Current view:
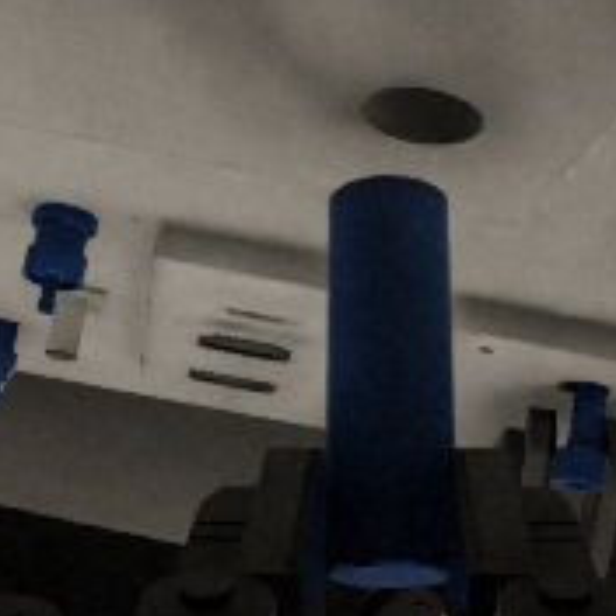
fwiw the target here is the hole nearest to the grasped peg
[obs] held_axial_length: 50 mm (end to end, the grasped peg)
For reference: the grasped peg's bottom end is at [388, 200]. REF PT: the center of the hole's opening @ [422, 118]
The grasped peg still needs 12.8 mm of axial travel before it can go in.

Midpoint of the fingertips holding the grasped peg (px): [386, 545]
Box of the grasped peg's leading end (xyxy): [328, 172, 448, 226]
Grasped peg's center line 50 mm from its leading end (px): [389, 575]
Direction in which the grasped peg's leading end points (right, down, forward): [0.00, -0.95, 0.31]
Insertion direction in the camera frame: [0.14, -0.96, 0.25]
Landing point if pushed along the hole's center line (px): [400, 115]
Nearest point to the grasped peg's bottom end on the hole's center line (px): [410, 203]
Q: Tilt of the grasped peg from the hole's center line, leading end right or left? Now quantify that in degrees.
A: Left, 8 deg
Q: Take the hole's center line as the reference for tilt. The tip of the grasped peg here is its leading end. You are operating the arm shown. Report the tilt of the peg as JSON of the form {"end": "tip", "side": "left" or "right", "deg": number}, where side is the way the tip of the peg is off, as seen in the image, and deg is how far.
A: {"end": "tip", "side": "left", "deg": 8}
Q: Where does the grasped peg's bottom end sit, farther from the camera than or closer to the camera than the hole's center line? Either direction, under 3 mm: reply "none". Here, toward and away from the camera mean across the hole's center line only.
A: none
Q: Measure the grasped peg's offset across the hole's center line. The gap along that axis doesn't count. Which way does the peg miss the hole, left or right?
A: left
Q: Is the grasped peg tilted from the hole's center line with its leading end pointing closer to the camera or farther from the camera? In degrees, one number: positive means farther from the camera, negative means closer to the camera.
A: 4
